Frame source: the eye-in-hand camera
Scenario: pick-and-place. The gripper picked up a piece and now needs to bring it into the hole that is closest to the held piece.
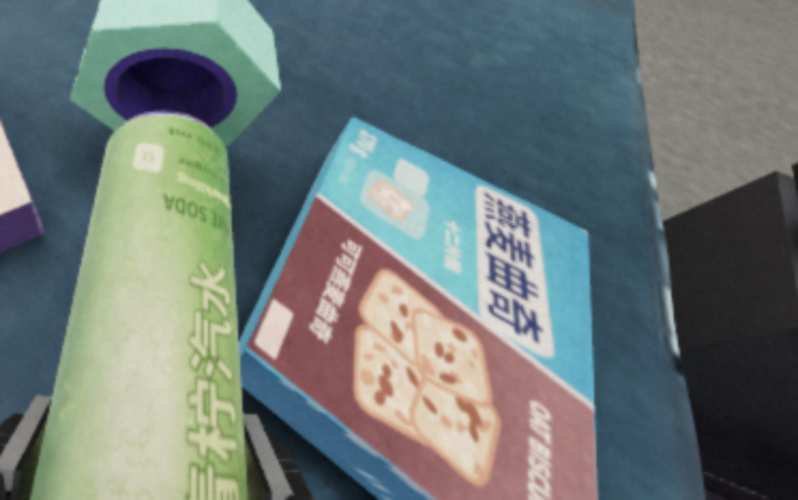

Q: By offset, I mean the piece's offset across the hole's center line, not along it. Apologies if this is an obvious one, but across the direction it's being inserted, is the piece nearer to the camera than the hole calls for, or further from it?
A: nearer

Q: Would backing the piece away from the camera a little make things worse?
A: No

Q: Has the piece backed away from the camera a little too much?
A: No

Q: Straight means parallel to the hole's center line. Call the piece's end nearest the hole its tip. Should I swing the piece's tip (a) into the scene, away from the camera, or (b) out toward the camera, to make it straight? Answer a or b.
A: b

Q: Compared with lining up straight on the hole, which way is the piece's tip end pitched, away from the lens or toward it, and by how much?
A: Away from the lens, 6.4°

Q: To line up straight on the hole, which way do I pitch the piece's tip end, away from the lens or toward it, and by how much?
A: Toward the lens, 6.4°
